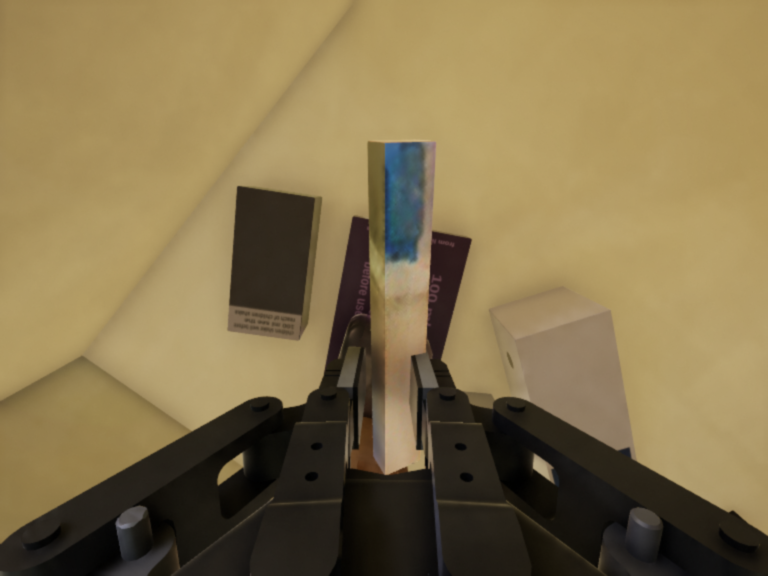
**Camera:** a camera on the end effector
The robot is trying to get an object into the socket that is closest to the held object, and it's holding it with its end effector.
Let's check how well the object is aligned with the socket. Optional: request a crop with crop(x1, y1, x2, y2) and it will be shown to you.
crop(260, 340, 460, 540)
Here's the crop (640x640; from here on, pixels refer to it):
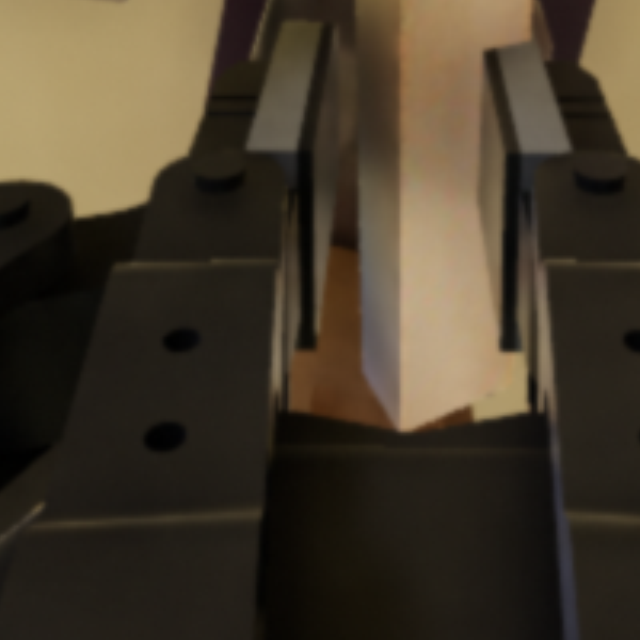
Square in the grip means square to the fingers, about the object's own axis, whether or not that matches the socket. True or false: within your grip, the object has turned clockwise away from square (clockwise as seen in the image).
False
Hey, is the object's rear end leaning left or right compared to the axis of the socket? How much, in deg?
Left, 13 degrees
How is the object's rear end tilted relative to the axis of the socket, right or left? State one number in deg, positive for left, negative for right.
13
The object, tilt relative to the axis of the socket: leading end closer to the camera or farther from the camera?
Farther
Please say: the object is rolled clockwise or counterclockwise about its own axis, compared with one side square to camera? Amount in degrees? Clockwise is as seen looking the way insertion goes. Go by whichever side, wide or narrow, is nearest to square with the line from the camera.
Counterclockwise, 30 degrees
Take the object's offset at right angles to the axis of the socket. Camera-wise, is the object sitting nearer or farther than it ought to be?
farther
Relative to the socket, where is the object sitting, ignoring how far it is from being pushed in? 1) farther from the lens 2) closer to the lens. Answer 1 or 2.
1
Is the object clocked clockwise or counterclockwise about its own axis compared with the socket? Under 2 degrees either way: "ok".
Counterclockwise
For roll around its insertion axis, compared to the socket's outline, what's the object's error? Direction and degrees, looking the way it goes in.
Counterclockwise 27°
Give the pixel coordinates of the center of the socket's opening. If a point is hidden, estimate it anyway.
(377,430)
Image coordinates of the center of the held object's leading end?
(436,379)
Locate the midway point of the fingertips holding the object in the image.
(407,117)
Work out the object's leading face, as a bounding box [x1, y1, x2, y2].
[360, 327, 514, 437]
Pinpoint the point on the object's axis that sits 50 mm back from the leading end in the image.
(442,81)
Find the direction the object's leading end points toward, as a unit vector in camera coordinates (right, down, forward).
[0.00, 0.92, 0.40]
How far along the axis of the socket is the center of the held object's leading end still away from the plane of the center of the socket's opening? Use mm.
5 mm
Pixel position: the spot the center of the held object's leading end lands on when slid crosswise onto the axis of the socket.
(387,400)
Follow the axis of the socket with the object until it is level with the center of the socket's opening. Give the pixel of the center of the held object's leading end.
(427,409)
